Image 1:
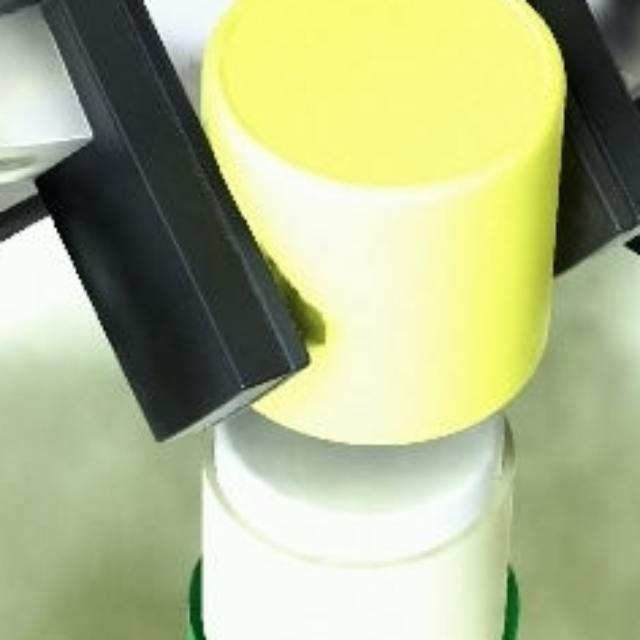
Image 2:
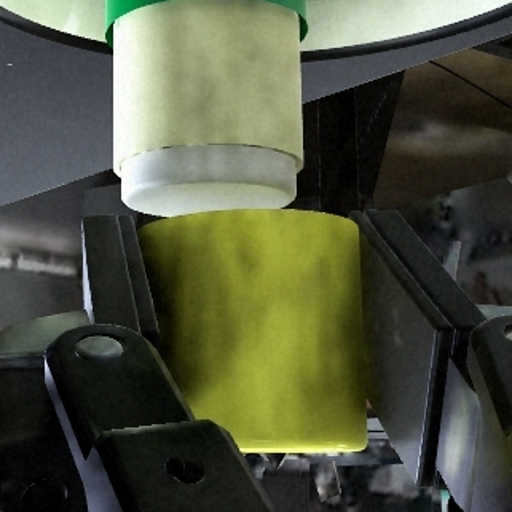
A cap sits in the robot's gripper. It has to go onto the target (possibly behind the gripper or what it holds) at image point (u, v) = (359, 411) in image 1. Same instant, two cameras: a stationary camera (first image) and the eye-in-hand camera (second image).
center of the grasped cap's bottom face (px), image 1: (373, 315)
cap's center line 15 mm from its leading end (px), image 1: (379, 193)
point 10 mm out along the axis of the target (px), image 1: (361, 332)
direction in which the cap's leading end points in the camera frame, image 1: [-0.07, 0.68, 0.73]
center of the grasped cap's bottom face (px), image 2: (245, 231)
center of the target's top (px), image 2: (208, 202)
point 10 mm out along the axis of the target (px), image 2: (208, 271)
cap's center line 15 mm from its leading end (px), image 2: (248, 340)
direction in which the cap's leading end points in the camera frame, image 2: [0.01, -0.98, 0.20]
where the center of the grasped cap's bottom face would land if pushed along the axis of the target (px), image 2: (244, 195)
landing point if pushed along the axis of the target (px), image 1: (372, 356)
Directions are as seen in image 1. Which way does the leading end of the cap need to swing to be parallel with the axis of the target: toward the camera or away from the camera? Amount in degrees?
0 degrees
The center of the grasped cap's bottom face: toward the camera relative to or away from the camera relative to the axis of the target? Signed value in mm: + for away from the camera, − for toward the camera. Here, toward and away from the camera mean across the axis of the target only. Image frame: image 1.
+6
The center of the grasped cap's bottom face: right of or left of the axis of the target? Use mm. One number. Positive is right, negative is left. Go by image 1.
+1
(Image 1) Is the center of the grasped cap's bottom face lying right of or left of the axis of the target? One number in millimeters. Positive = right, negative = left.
+1
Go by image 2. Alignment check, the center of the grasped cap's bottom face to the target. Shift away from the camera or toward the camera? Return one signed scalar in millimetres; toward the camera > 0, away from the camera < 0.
-4
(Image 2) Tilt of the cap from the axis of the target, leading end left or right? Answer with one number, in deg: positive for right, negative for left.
-1
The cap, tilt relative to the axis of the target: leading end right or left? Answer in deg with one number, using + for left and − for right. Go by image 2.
+1
